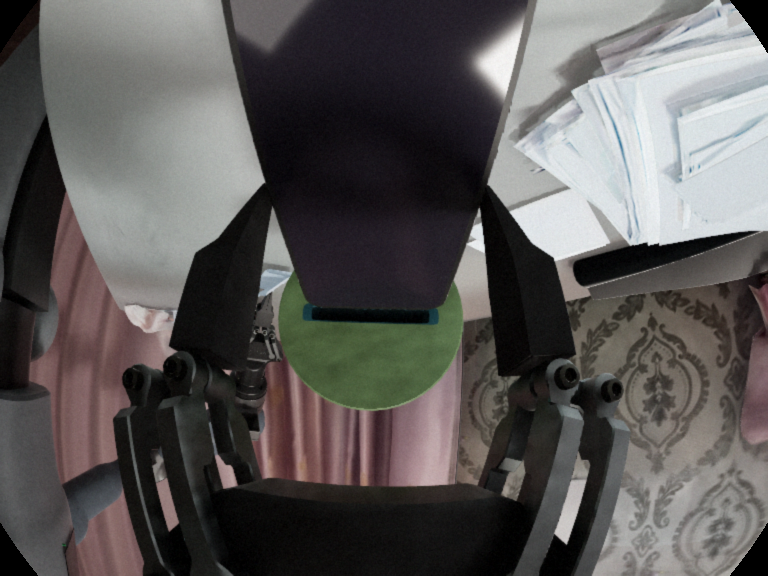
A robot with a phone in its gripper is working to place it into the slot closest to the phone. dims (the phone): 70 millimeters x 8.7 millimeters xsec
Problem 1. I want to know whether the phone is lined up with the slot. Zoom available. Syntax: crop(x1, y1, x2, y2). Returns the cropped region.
crop(230, 0, 680, 450)
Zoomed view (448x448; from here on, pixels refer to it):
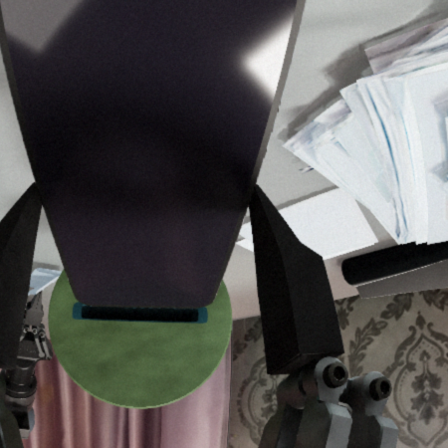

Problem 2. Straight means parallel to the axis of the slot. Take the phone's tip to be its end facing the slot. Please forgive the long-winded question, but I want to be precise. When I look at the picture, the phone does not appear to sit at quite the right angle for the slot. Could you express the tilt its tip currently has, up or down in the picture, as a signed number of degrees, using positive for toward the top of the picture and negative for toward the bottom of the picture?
-14°

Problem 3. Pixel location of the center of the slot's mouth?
[139, 312]

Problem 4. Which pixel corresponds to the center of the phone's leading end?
[144, 301]

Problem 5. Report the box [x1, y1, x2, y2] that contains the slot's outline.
[80, 303, 198, 321]

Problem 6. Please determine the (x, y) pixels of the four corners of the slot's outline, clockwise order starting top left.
[81, 303], [198, 306], [198, 321], [80, 318]

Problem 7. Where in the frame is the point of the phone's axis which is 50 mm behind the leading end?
[144, 237]

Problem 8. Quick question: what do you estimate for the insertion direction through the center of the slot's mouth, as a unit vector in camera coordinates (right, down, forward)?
[-0.03, 0.31, 0.95]

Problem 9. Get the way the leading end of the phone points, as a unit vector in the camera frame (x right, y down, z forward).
[-0.02, 0.53, 0.85]

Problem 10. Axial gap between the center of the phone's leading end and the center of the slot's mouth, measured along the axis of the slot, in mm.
Unclear from nearly end-on: probably 9 to 29 mm. A side view would help.

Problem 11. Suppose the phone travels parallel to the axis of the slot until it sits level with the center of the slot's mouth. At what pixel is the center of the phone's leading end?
[144, 312]

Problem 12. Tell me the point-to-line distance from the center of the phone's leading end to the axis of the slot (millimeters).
2.9 mm
